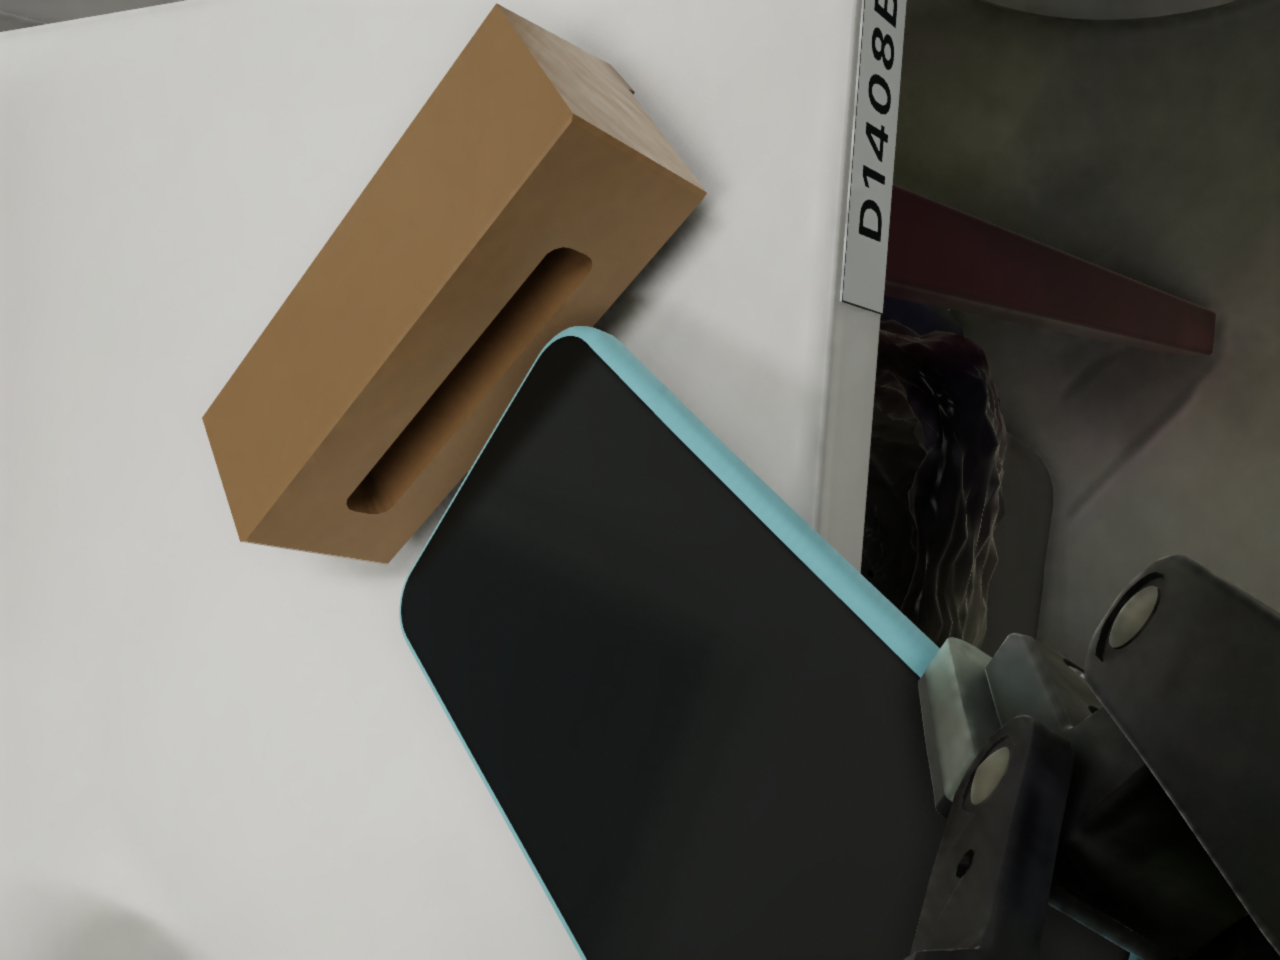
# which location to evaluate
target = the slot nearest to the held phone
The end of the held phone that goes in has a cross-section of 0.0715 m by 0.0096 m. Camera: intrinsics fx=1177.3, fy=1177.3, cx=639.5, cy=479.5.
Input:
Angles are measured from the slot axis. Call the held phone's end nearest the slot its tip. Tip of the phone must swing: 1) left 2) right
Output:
2
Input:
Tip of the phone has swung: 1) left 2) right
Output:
1
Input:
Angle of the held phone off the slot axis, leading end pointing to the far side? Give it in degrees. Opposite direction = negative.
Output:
12.2
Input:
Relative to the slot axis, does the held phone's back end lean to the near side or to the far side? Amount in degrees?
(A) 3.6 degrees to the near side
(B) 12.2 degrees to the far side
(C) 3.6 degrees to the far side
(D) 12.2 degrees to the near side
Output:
D
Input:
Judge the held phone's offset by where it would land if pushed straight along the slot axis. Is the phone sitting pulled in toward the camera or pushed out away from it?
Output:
Pushed out away from the camera, 6 mm.
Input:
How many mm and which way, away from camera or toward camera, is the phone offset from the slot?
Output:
6 mm away from the camera.
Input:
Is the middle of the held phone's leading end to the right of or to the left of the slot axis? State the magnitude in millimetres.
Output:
3 mm left
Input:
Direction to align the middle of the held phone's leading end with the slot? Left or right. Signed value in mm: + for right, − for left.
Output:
3
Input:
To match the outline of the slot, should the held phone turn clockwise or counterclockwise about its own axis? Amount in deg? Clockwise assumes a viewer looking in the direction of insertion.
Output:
0.8 degrees clockwise
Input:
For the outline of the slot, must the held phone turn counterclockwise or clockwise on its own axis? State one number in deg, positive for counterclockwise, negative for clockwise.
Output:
-0.8
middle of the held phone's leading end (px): (486, 467)
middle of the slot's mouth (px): (463, 390)
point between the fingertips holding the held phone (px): (833, 899)
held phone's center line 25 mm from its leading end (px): (542, 542)
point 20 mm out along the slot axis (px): (499, 464)
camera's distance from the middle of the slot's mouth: 23.2 cm
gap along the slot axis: 15 mm
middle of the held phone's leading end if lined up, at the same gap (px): (490, 444)
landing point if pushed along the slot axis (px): (460, 414)
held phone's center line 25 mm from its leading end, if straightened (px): (534, 567)
